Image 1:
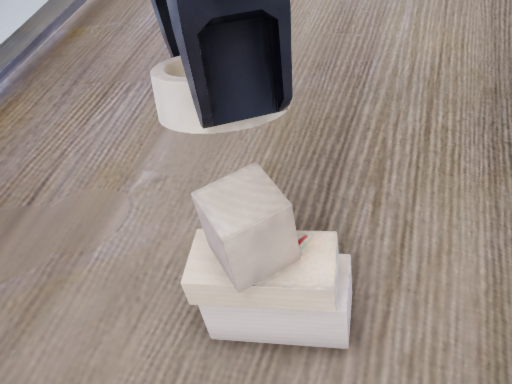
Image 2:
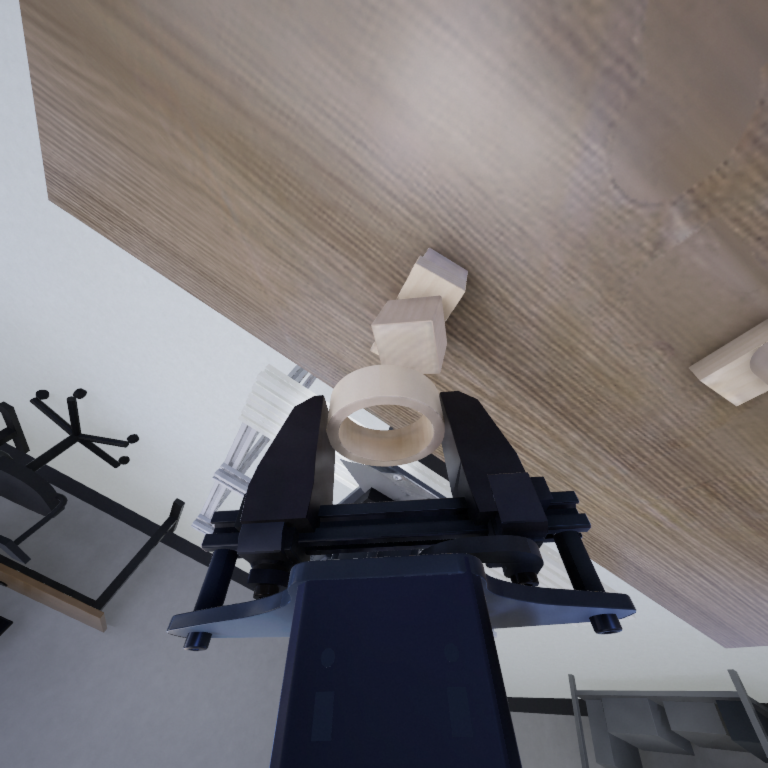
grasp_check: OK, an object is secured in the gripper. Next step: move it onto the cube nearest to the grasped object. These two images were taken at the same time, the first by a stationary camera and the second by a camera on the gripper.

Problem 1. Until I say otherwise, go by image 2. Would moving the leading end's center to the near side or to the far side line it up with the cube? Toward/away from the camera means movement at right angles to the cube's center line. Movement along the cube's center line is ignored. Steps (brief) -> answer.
Image 2: leading end at [385, 404], cube at [405, 350]
Image 1: leading end at [224, 110], cube at [240, 197]
Let g be the gap along the axis, d the offset away from image 2's camera, and s the offset to the right in image 2
s ≈ 0.5 mm
In image 2 it looks 22.2 mm out along the axis: 0.53 g + 0.85 d = 22.2
In image 1 it looks 27.8 mm out along the axis: 0.72 g - 0.15 d + 0.68 s = 27.8
Solving: g = 38.6 mm, d = 2.1 mm
=> near side
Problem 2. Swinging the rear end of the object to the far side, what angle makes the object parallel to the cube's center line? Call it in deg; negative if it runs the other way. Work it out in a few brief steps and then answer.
Leading end at [385, 404]
10 mm back along its center line: [385, 424]
If it were straight, that would be at [378, 421]
The difference has a component of 1.0 px to the far side
At about 1.93 px/mm, that's 1.0 / 1.93 = 0.5 mm
Its rear end leans asin(0.5 / 10) = 3° that way, so its leading end points to the near side
=> -3
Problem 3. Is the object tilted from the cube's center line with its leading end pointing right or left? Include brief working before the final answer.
Leading end at [385, 404]
10 mm back along its center line: [385, 424]
If it were straight, that would be at [378, 421]
The difference has a component of 8.5 px right
At about 2.76 px/mm, that's 8.5 / 2.76 = 3.1 mm
Its rear end leans asin(3.1 / 10) = 18° that way, so its leading end points left
=> left
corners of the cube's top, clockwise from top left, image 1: [188, 191], [256, 159], [294, 204], [221, 241]
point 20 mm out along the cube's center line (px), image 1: [229, 156]
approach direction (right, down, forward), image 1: [0.16, 0.71, 0.69]
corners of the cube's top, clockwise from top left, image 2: [370, 324], [433, 319], [440, 374], [382, 375]
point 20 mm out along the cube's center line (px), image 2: [396, 373]
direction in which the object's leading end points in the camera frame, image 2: [-0.02, -0.70, 0.71]
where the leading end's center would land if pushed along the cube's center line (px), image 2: [405, 354]
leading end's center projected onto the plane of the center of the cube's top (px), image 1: [245, 196]
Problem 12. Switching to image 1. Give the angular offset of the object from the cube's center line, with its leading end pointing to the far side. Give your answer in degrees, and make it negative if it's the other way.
-17
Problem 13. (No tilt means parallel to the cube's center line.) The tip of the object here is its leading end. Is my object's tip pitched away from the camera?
No.
